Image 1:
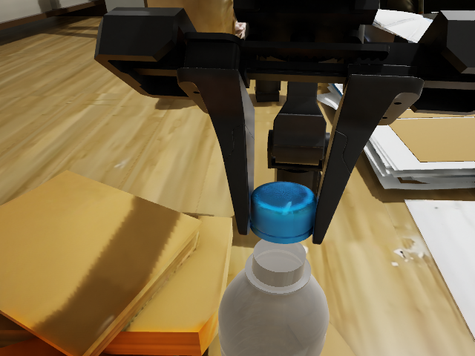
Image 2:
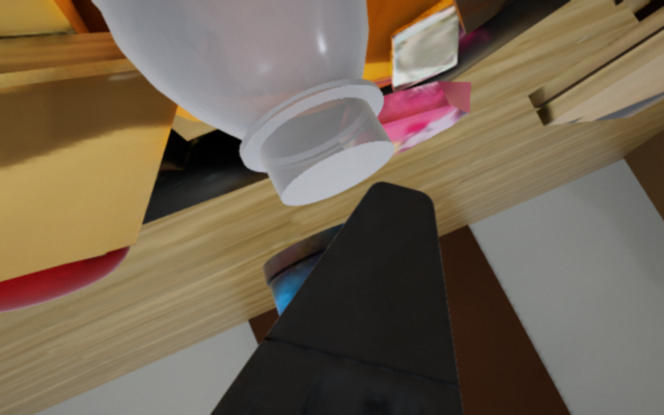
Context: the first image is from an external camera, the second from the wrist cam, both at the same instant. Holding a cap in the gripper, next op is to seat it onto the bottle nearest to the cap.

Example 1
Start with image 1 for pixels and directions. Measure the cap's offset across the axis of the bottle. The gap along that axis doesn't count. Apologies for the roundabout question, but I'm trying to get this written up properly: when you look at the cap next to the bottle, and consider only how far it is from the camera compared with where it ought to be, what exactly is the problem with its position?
It's too far from the camera
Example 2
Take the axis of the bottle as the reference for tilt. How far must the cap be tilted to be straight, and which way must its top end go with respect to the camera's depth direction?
5 degrees, top end toward the camera
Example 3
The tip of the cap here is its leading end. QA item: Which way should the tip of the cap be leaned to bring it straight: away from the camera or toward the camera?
The tip should be leaned 5° away from the camera.
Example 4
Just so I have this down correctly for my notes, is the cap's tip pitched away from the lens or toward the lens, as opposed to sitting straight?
Toward
